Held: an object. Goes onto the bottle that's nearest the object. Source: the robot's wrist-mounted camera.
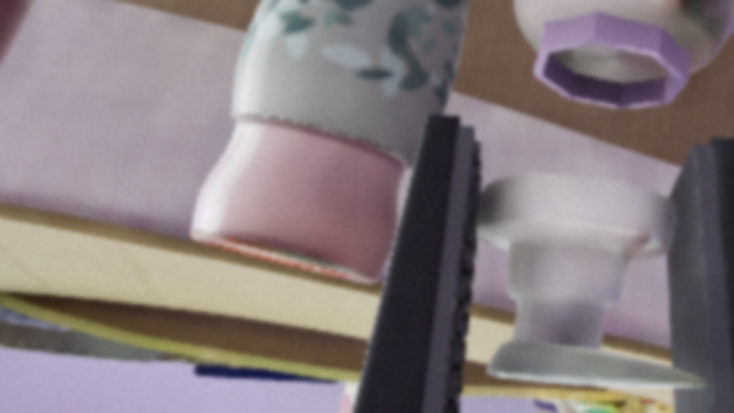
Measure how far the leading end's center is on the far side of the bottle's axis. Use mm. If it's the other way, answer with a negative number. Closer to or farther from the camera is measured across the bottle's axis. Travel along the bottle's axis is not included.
1
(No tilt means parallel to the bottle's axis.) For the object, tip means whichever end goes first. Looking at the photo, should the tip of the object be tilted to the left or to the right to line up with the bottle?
To the right.
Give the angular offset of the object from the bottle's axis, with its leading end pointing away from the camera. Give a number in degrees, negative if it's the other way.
0
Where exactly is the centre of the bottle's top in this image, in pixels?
[609, 79]
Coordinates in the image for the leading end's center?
[580, 199]
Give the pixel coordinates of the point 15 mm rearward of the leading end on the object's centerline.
[571, 293]
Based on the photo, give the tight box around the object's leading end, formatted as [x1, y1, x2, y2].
[482, 169, 678, 222]
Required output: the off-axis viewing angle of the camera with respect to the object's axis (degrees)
75
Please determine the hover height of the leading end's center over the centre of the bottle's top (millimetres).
21
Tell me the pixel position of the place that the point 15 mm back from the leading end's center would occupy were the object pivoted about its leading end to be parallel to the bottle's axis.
[566, 292]
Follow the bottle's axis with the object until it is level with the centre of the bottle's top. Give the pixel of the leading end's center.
[599, 78]
